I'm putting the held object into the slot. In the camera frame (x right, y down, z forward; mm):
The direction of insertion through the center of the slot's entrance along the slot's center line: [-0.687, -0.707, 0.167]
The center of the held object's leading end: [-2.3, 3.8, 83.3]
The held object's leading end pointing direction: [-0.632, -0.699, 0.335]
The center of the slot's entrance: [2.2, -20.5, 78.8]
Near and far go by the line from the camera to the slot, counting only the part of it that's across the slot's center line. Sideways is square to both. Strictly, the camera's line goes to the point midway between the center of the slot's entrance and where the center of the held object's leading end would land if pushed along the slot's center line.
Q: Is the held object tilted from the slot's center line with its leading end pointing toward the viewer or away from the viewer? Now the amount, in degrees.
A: 10.1° away
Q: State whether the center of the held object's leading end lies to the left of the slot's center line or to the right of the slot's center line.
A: left
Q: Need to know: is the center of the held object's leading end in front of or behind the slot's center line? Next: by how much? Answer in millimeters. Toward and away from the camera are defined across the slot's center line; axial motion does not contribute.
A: 5.3 mm behind
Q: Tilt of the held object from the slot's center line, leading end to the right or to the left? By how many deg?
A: 1.2° right
